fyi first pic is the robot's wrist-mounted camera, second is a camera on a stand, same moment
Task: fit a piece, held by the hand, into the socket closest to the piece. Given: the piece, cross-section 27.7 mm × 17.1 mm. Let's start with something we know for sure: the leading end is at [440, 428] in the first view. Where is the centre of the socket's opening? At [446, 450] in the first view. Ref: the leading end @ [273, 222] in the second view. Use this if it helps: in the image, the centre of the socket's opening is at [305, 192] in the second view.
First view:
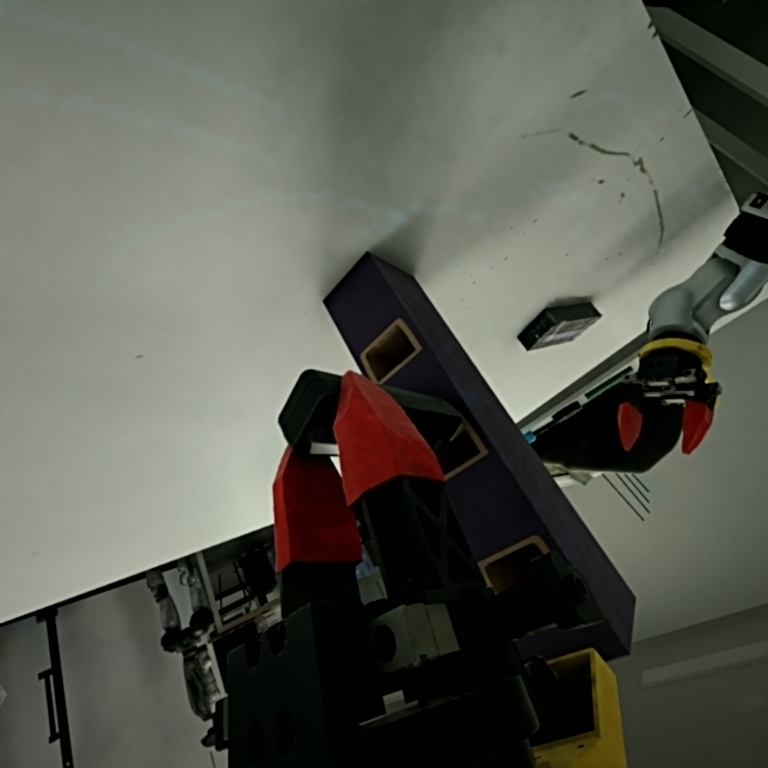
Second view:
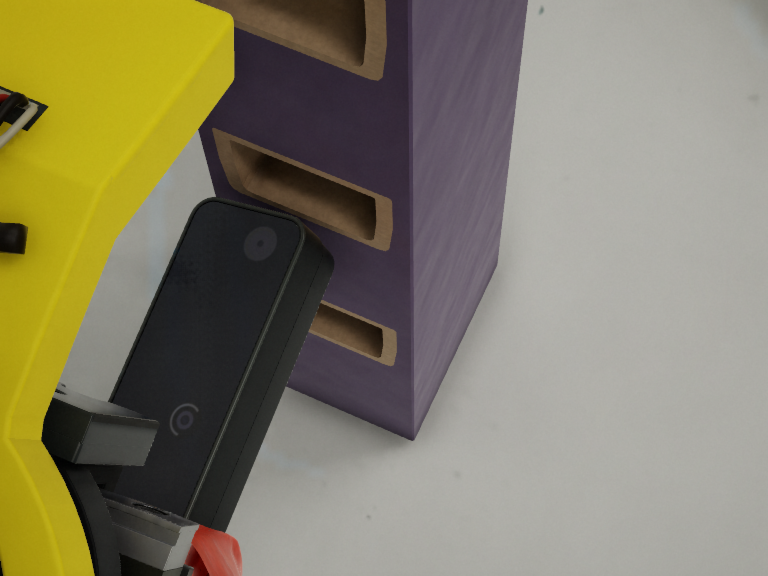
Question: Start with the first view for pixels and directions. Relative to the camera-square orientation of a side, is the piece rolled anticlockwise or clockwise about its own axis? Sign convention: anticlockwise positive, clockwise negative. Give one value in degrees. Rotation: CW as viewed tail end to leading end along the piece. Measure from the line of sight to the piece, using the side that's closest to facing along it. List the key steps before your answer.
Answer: Across its leading end, its midline runs from [428, 447] to [454, 408]
Square to the camera, that would run from [438, 452] to [443, 404]
So it's rolled about 32° clockwise
Final answer: -32

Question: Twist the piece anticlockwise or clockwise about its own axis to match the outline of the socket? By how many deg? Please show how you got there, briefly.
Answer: Across its leading end, its midline runs from [428, 447] to [454, 408]
Matched to the socket, that would run from [424, 440] to [458, 414]
So it's rolled about 19° anticlockwise
Final answer: 19° clockwise

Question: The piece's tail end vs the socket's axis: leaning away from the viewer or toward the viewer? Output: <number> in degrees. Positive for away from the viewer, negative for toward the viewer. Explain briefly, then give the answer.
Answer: Leading end at [440, 428]
50 mm back along its center line: [373, 419]
If it were straight, that would be at [384, 432]
The difference has a component of 10.8 px away from the viewer
At about 1.97 px/mm, that's 10.8 / 1.97 = 5.5 mm
Its tail end leans asin(5.5 / 50) = 6° that way, so its leading end points toward the viewer
Final answer: 6

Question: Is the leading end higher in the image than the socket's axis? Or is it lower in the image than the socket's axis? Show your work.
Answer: Leading end at [440, 428], socket at [446, 450]
Gap along the axis ≈ 4.2 mm
Pushed straight in, it lands at [444, 427]
Its miss has a component of 22.6 px toward the top of the picture
Scale that way ≈ 1.95 px/mm
Offset = 22.6 / 1.95 = 11.6 mm
Final answer: higher

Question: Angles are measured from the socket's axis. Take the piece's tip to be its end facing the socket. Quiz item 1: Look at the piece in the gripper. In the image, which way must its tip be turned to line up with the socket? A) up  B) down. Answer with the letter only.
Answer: A

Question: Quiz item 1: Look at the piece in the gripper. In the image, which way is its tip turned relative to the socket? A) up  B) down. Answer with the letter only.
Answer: B

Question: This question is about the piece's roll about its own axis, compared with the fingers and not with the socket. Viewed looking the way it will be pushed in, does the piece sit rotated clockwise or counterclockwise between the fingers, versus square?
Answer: counterclockwise

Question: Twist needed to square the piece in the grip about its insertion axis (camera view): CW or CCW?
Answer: CW
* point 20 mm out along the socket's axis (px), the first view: [427, 454]
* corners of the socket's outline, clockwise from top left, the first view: [415, 448], [458, 417], [480, 452], [434, 482]
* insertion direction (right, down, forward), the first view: [0.58, 0.06, 0.81]
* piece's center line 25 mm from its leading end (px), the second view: [225, 335]
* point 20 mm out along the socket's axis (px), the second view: [259, 277]
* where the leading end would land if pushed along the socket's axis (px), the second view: [282, 205]

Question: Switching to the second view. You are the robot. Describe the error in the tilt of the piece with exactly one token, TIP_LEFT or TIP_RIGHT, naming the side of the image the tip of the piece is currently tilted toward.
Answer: TIP_LEFT

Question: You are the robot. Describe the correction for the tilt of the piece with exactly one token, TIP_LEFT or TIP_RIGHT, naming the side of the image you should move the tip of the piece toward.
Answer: TIP_RIGHT
